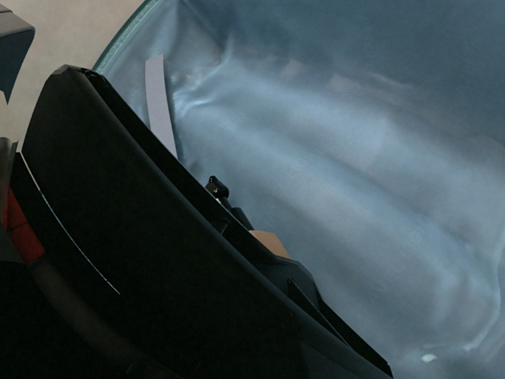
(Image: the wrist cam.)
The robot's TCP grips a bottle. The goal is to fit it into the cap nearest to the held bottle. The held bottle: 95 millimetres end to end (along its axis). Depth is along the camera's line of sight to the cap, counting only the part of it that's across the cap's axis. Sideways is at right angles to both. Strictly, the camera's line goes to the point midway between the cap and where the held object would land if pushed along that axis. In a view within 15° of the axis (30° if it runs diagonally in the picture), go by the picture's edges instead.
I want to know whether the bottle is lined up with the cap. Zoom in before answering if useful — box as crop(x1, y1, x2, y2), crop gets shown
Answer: crop(170, 150, 270, 250)
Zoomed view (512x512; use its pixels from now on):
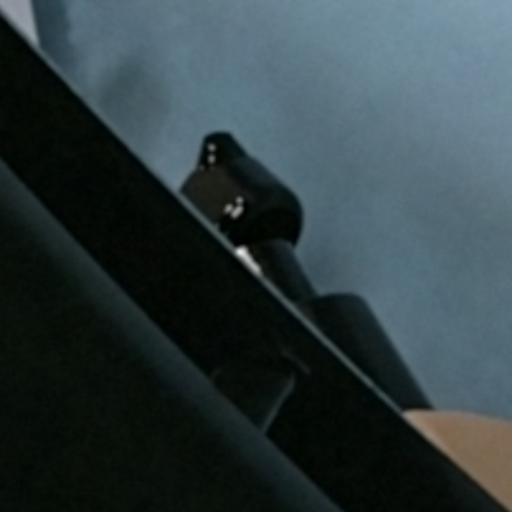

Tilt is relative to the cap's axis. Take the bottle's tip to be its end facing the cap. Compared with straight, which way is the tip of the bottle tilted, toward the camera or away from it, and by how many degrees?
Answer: Toward the camera, 11°

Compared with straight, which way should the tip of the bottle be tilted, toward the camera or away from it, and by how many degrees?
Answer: Away from the camera, 11°

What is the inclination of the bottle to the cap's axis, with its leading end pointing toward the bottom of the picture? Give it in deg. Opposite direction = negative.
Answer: -13

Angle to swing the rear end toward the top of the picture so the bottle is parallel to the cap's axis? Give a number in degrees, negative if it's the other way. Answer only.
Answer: 13

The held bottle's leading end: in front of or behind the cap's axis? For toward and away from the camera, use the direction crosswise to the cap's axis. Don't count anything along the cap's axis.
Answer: In front
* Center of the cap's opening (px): [264, 243]
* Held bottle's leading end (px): [248, 270]
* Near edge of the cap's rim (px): [245, 223]
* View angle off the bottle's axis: 64°
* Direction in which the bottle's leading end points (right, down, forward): [-0.51, -0.75, 0.42]
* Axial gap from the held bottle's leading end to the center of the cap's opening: 9.6 mm
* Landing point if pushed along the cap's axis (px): [205, 225]
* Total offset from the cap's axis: 11.2 mm
